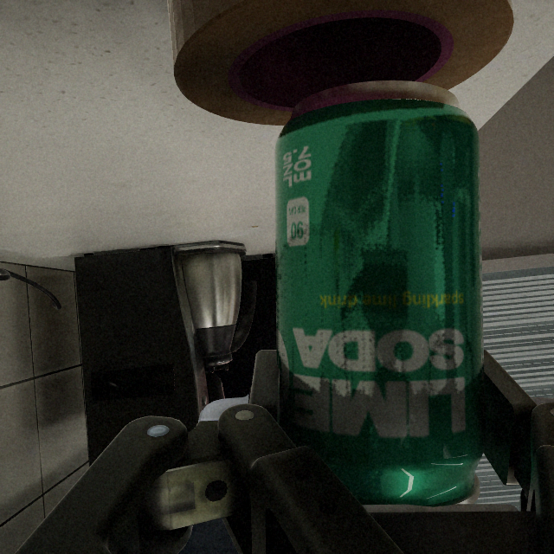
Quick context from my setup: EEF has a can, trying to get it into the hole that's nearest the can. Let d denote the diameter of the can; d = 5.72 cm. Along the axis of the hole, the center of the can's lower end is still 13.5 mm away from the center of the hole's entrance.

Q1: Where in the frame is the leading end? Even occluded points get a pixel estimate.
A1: x=373, y=110
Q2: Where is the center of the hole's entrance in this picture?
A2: x=338, y=70
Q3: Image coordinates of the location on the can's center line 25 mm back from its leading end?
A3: x=374, y=197
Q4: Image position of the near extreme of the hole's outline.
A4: x=329, y=21
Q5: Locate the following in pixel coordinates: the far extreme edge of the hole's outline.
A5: x=344, y=105
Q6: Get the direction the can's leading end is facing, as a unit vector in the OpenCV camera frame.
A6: [-0.01, -1.00, 0.02]
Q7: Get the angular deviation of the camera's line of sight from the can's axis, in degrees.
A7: 72
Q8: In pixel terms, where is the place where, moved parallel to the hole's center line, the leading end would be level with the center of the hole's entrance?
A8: x=367, y=65
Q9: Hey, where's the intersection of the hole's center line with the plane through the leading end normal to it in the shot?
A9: x=343, y=115
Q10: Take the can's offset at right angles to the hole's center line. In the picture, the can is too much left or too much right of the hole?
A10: Too much right
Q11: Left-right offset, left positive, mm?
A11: -9 mm
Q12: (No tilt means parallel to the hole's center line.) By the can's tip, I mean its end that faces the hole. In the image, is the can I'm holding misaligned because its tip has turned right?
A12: Yes
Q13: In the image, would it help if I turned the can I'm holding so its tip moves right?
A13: No
